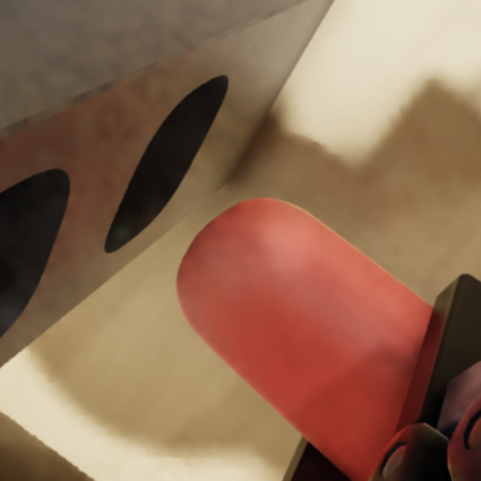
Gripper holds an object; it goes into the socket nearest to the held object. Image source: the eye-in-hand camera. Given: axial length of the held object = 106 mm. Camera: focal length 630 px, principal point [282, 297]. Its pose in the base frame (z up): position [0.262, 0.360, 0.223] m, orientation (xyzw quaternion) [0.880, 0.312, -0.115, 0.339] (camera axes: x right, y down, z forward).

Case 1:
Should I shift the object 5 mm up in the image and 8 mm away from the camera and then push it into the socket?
No. That move goes the wrong way. Move the object 5 mm up in the image and 8 mm towards the camera. Then guide it straight in.

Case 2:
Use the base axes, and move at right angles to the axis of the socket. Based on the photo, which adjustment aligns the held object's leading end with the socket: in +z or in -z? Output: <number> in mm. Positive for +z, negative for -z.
3

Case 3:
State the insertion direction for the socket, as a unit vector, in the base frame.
[-1.00, 0.00, 0.00]

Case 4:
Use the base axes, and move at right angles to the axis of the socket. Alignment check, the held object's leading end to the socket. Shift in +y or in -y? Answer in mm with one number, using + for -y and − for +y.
-9

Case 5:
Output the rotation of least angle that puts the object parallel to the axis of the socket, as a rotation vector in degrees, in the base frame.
[0, 3, 0]

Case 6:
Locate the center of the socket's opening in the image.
[165, 169]

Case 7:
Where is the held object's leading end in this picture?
[201, 234]

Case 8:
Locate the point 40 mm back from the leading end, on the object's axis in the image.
[359, 371]

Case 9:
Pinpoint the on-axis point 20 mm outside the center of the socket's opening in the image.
[252, 240]

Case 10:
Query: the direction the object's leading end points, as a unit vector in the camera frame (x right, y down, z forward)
[-0.76, -0.65, 0.02]

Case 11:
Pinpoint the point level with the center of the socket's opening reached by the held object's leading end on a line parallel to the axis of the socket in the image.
[156, 198]

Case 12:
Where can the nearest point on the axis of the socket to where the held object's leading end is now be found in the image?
[212, 208]

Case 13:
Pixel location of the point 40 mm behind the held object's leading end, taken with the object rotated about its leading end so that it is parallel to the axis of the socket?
[363, 365]
